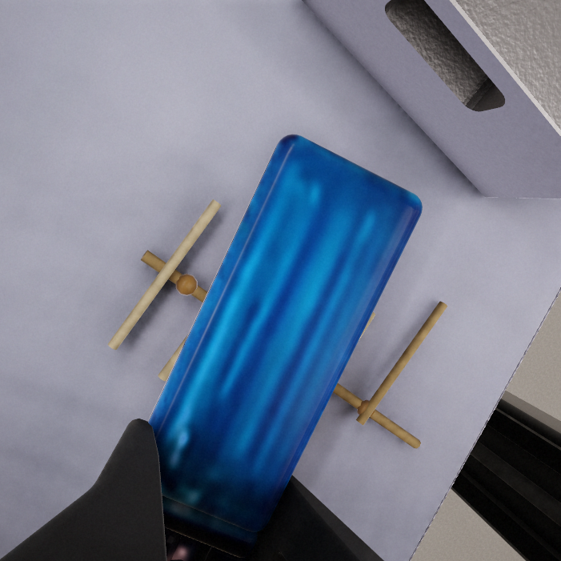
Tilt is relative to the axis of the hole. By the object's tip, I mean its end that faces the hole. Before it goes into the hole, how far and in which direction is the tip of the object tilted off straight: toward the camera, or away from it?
2.4° toward the camera

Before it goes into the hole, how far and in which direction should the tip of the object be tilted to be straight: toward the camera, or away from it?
2.4° away from the camera

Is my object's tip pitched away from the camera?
No.

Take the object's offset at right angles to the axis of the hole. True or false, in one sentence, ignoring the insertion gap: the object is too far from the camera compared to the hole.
False, it is not too far from the camera.

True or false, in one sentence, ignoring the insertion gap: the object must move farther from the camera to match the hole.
True, it must move farther from the camera.

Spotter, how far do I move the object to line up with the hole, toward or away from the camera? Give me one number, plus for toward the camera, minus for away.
-9 mm

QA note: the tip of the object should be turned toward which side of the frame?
Right
